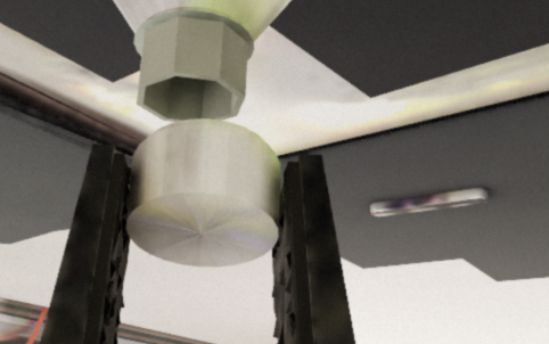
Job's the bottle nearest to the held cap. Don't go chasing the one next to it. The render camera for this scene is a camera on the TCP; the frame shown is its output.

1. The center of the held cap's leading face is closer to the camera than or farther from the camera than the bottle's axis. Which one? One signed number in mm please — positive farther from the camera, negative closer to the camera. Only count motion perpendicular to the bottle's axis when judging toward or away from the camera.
-4.0
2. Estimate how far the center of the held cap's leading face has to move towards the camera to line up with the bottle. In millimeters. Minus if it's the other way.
-4.0
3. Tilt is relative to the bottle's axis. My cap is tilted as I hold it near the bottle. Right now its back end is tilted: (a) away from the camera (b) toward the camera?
b
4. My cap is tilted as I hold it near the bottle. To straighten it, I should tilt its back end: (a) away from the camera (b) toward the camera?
a
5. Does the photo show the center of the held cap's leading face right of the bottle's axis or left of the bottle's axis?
right
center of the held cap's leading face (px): (206, 160)
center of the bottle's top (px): (190, 100)
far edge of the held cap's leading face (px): (202, 197)
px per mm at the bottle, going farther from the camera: 2.2
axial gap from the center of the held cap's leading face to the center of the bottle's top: 14.9 mm
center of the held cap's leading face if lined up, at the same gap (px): (185, 166)
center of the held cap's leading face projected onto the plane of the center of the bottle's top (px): (210, 92)
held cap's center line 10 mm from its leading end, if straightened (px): (203, 208)
